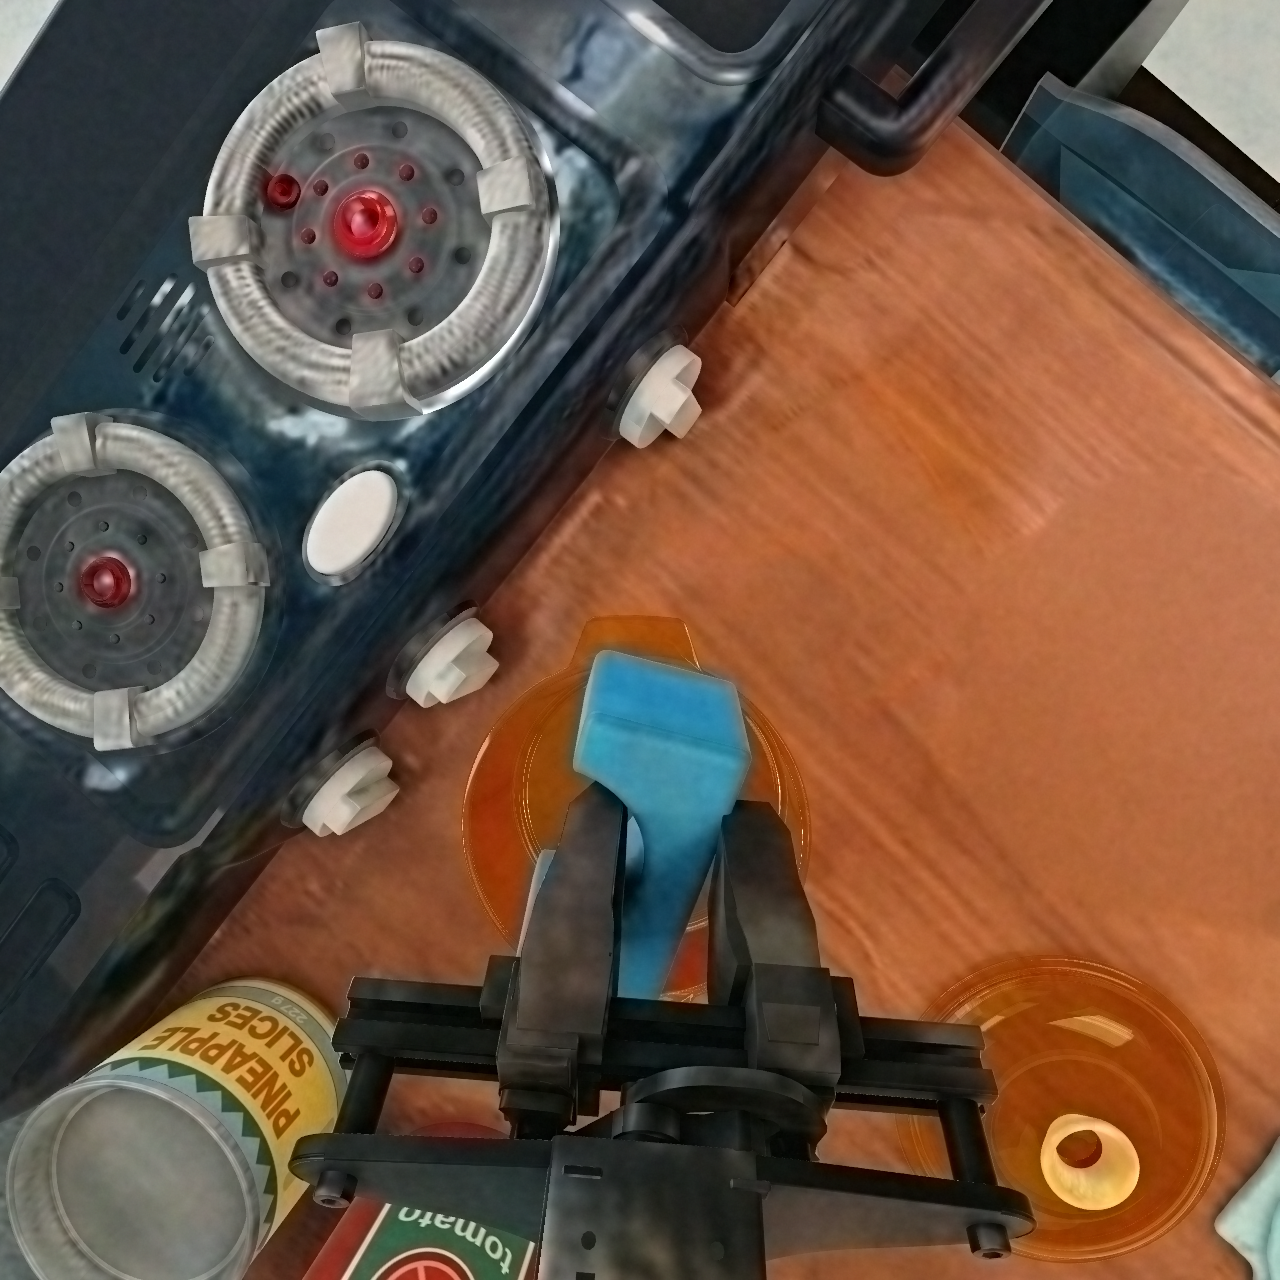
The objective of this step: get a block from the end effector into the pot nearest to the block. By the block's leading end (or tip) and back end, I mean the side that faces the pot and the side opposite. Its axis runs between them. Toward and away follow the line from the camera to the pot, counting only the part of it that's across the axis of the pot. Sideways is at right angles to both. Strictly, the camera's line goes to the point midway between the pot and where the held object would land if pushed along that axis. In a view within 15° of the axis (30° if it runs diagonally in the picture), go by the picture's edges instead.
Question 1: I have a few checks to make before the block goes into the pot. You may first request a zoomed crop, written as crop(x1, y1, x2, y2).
crop(320, 340, 1100, 1120)
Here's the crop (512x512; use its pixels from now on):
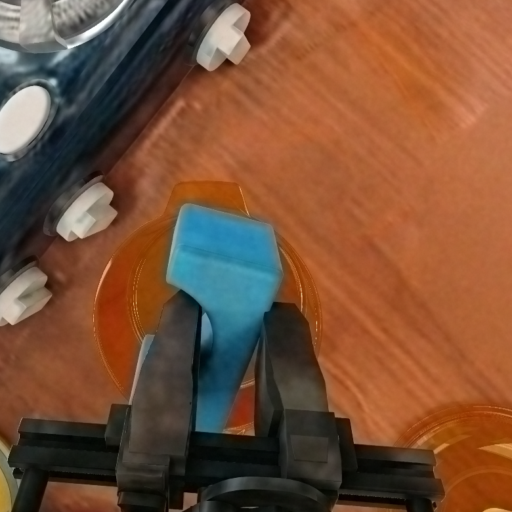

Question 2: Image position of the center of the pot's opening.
[204, 322]

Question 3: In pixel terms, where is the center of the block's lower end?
[203, 294]

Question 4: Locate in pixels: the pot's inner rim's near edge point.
[255, 225]

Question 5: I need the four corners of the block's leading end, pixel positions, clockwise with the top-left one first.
[182, 200], [275, 224], [220, 375], [138, 356]

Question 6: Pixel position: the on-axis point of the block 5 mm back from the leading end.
[202, 302]

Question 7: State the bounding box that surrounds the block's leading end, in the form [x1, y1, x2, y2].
[138, 200, 275, 375]

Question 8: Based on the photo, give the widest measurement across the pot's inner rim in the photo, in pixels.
221 px

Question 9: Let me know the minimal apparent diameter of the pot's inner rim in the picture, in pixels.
211 px

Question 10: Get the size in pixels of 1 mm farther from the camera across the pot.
2.6

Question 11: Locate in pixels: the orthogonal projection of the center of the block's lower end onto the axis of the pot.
[197, 337]

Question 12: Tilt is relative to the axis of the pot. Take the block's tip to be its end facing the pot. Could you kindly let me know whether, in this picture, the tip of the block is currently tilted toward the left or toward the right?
The tip is tilted toward the left.

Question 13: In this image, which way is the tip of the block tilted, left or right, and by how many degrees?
Left, 14 degrees

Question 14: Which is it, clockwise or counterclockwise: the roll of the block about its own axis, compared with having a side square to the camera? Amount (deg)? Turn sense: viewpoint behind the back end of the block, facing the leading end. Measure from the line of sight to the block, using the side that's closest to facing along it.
Clockwise, 13°

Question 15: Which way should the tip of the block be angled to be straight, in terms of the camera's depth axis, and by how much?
Away from the camera, 16°

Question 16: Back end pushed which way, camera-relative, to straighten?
Toward the camera.

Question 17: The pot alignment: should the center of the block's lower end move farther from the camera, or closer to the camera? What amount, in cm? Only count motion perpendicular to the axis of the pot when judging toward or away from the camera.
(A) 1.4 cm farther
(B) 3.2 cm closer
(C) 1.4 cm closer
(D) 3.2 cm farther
A

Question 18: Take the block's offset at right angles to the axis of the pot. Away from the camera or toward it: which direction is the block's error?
Toward the camera.

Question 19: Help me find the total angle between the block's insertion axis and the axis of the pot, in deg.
21°
